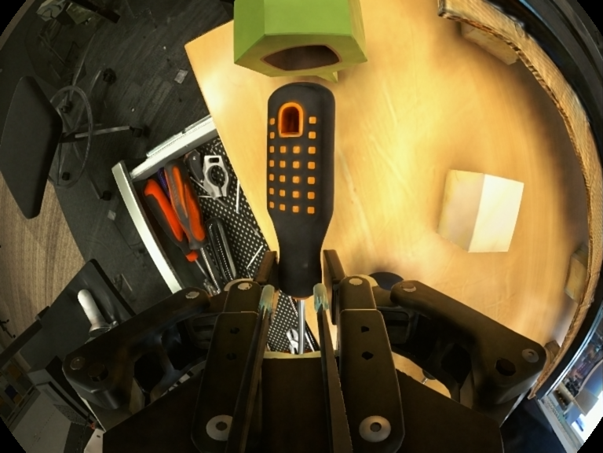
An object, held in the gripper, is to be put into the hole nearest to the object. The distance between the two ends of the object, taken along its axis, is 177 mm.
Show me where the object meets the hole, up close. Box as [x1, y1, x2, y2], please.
[160, 0, 470, 310]
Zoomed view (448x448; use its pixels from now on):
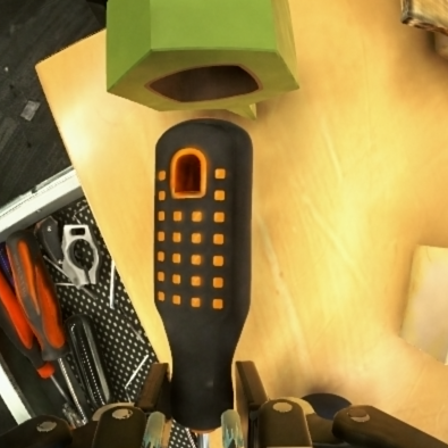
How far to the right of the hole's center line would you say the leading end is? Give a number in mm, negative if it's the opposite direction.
0
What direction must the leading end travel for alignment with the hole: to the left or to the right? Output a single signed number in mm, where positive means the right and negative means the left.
0
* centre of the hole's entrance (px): (205, 85)
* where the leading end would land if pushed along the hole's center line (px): (204, 82)
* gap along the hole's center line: 13 mm
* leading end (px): (206, 119)
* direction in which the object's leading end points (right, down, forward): [0.01, -0.96, -0.28]
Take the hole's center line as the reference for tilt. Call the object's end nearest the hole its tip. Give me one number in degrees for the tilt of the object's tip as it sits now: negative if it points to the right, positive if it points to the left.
-4°
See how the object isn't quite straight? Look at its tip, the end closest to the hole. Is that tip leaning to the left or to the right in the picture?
Right
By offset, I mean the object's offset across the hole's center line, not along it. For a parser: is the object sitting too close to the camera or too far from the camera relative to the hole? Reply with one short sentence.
It is too close to the camera.
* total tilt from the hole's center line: 4°
